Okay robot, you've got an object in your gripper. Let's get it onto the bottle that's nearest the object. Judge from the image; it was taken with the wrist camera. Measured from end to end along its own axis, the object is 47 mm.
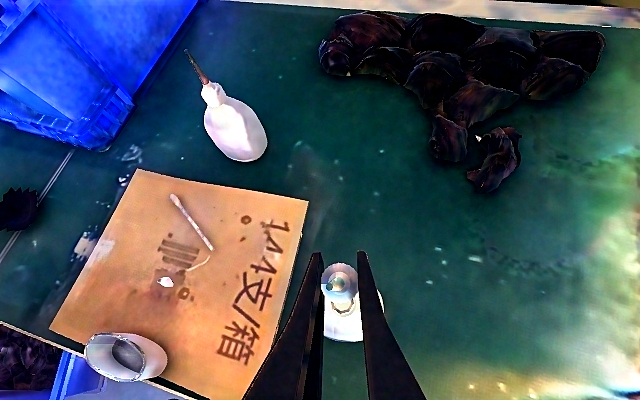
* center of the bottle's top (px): (342, 301)
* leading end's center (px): (341, 282)
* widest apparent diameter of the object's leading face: 39 px
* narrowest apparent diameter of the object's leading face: 37 px
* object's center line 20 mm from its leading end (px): (337, 283)
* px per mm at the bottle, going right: 1.9
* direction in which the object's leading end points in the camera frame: [0.14, 0.22, 0.96]
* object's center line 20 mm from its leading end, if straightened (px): (337, 273)
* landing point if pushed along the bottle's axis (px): (346, 292)

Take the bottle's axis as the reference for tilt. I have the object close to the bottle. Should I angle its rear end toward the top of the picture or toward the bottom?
Top

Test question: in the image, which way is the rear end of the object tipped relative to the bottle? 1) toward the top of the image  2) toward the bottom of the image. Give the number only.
2

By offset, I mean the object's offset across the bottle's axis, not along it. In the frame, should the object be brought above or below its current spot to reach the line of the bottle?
Below

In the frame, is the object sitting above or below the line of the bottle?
Above
